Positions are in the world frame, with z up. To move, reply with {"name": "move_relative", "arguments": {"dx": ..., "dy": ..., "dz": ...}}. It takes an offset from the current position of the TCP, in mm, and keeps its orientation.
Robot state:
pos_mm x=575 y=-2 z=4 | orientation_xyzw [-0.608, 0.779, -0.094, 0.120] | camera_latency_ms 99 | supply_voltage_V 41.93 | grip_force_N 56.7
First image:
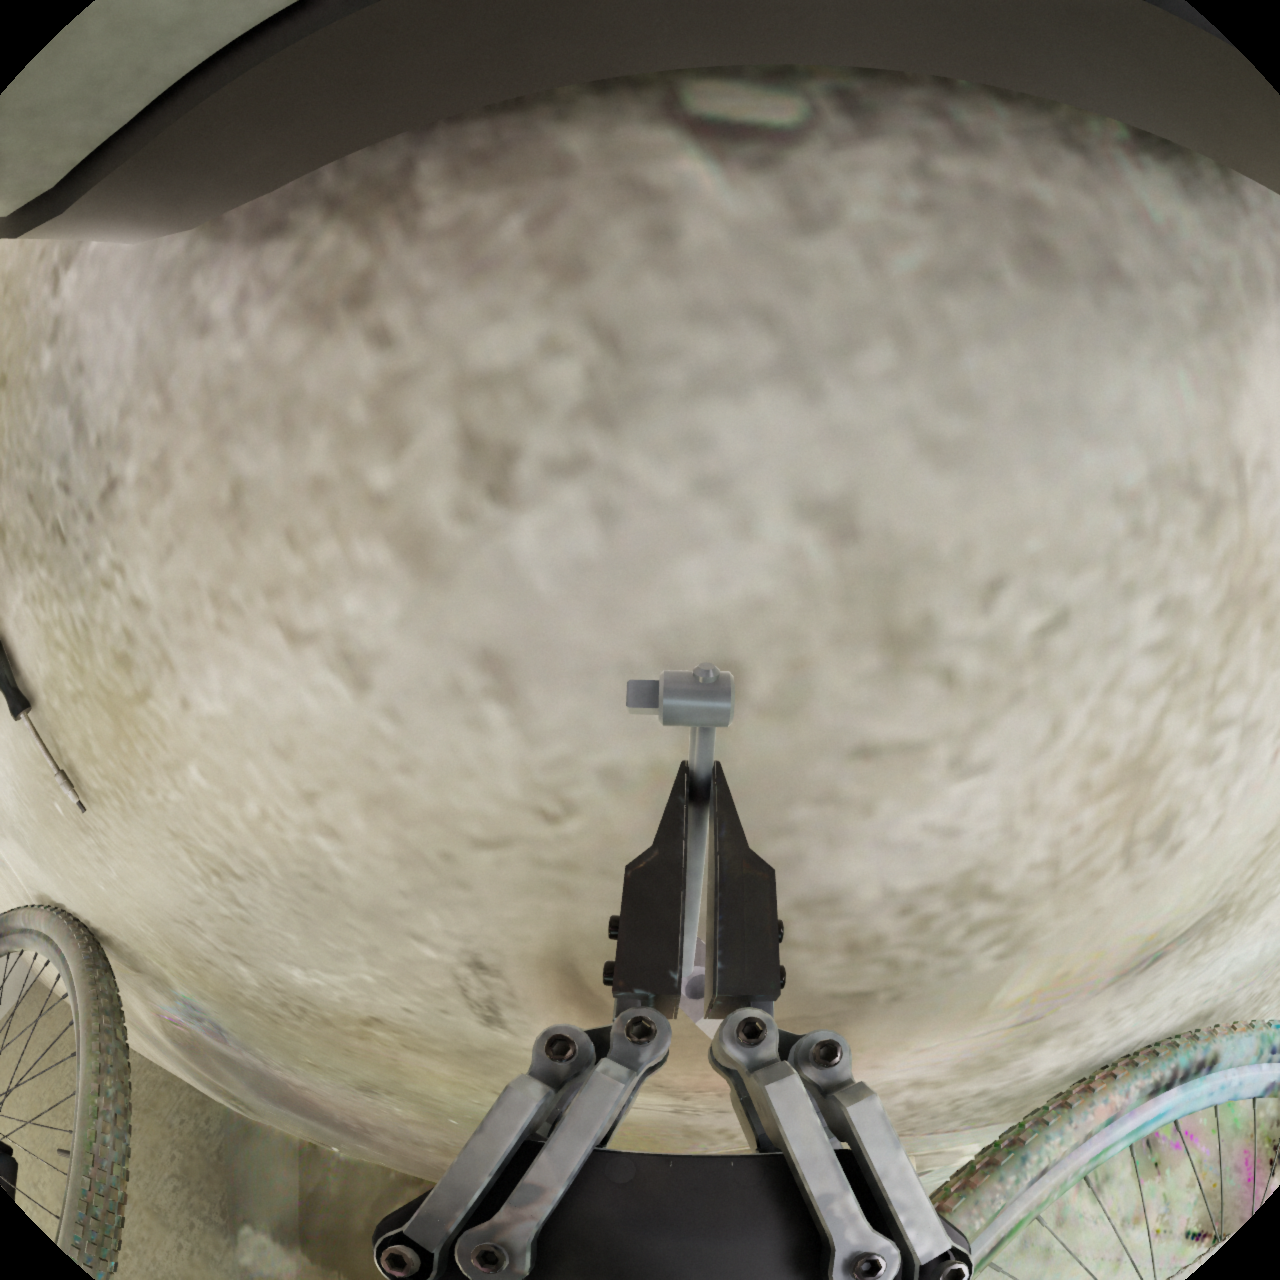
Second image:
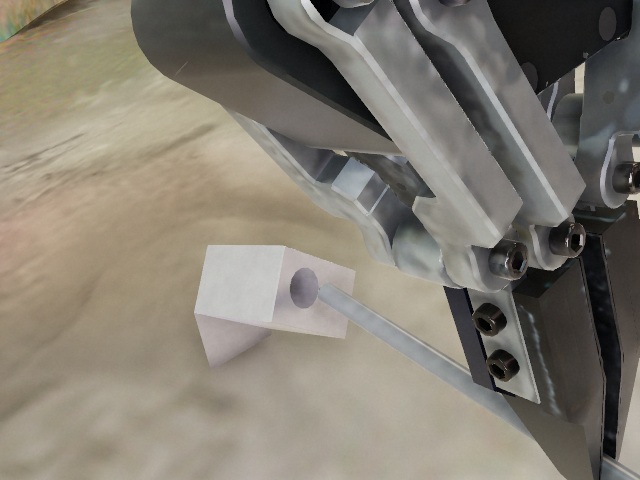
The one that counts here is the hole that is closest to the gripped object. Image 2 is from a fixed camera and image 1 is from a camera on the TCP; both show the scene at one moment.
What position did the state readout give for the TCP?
x=575 y=-2 z=4
